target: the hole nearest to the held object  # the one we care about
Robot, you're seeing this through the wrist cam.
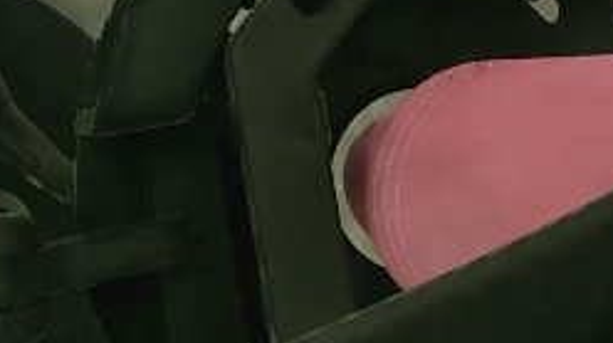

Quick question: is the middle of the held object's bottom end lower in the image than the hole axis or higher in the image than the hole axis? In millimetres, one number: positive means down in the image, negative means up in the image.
-0.2
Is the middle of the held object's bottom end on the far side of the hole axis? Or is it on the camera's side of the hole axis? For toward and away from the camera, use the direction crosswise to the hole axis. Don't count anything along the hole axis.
Camera's side
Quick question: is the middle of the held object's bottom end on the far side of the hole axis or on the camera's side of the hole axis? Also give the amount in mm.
7.3 mm to the camera's side
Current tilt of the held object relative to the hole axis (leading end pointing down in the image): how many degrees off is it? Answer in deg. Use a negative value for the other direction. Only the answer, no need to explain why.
-1
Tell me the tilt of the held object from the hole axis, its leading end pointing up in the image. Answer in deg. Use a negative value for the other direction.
1
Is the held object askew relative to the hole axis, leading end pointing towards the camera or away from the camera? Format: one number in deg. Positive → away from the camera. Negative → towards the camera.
-1
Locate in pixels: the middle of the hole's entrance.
[425, 181]
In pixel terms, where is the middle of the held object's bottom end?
[395, 176]
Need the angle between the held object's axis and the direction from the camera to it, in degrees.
19
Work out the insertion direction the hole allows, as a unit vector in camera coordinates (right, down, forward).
[-0.31, 0.02, 0.95]
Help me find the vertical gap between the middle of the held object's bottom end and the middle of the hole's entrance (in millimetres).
8.6
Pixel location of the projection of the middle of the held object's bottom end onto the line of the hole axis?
[444, 183]
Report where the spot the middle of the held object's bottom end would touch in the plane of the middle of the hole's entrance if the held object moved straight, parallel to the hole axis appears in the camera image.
[377, 174]
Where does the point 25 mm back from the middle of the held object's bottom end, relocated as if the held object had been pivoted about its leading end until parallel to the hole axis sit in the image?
[453, 183]
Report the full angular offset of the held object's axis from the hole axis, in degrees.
1
